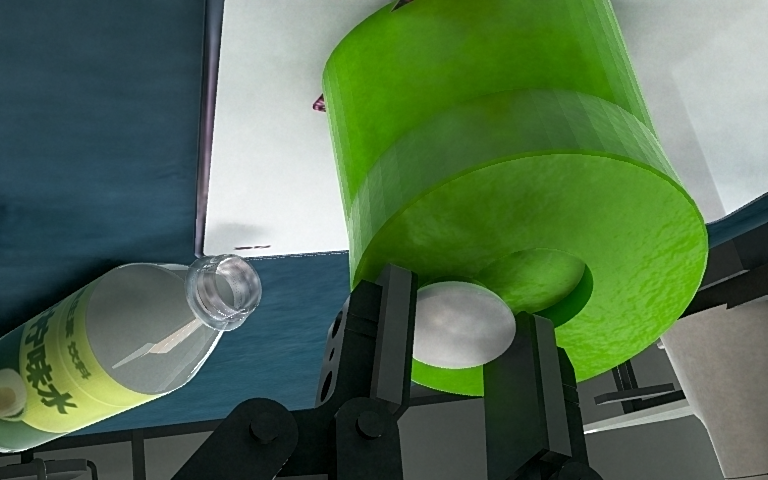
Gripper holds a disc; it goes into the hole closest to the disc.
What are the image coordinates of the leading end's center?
(453, 303)

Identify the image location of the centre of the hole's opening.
(528, 295)

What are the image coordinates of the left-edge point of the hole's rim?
(464, 309)

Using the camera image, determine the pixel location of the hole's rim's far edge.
(535, 334)

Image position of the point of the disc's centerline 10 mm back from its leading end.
(453, 335)

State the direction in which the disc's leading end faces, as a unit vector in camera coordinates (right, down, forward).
[0.07, -0.68, 0.73]

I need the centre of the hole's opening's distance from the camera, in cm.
17.7 cm

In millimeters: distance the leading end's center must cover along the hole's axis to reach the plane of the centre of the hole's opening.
1.9 mm

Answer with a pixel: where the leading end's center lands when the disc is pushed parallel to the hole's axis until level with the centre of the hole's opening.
(452, 297)

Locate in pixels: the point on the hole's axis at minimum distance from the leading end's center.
(529, 301)

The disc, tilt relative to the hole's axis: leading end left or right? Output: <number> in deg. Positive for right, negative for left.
7.7

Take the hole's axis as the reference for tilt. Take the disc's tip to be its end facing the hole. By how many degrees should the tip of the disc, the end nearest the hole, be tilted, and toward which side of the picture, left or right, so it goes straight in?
7.7° to the left

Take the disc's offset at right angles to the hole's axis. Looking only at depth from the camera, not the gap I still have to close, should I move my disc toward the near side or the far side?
Toward the far side.

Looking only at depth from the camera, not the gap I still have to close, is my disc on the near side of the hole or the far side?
It's on the near side.
